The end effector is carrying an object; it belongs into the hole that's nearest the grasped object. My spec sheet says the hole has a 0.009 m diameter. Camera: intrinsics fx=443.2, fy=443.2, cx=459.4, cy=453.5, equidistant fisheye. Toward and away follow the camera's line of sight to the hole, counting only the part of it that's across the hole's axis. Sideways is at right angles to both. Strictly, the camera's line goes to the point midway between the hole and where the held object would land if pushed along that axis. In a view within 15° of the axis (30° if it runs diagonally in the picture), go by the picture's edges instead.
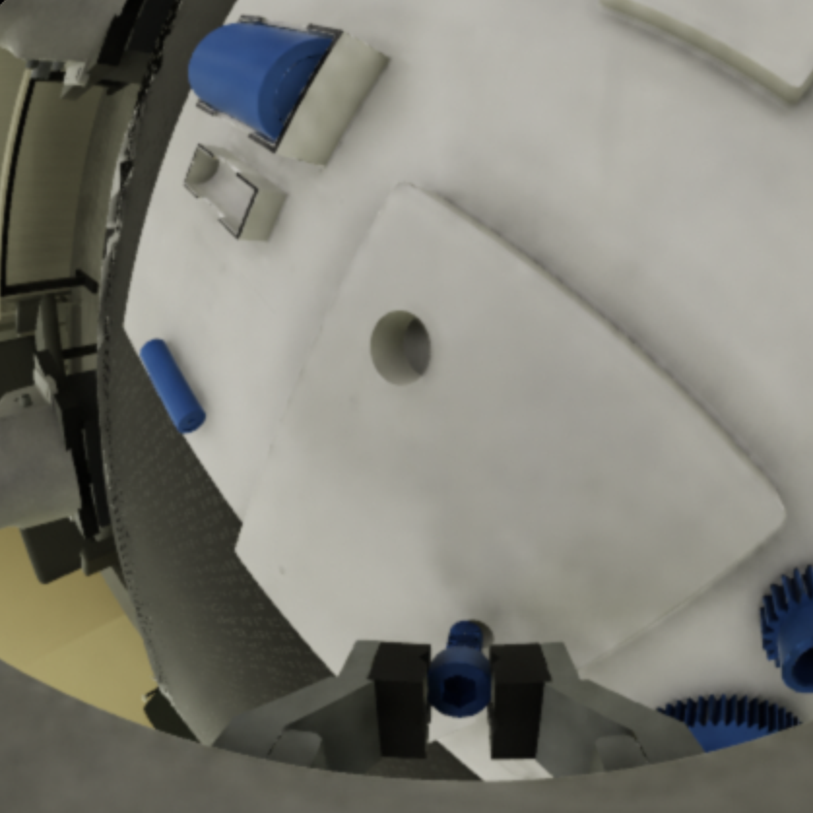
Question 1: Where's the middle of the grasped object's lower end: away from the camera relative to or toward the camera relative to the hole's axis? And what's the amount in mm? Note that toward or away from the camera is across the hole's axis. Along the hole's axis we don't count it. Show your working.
Leading end at [465, 634], hole at [477, 634]
Gap along the axis ≈ 5.4 mm
Pushed straight in, it lands at [476, 622]
Its miss has a component of 8.2 px toward the camera
Scale that way ≈ 2.67 px/mm
Offset = 8.2 / 2.67 = 3.1 mm
Final answer: 3.1 mm toward
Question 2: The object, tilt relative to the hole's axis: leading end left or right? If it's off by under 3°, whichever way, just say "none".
left
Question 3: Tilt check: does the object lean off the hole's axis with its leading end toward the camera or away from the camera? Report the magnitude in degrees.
28° away
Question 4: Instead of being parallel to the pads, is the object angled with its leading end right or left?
right
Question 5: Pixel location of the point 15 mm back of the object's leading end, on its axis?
[462, 661]
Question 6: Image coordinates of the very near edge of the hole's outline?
[485, 625]
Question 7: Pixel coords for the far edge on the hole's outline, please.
[470, 643]
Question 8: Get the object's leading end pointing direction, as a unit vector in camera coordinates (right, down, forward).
[0.06, 0.01, 1.00]
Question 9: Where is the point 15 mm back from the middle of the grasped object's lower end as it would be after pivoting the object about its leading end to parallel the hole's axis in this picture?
[433, 672]
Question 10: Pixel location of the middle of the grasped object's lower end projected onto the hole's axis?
[467, 646]
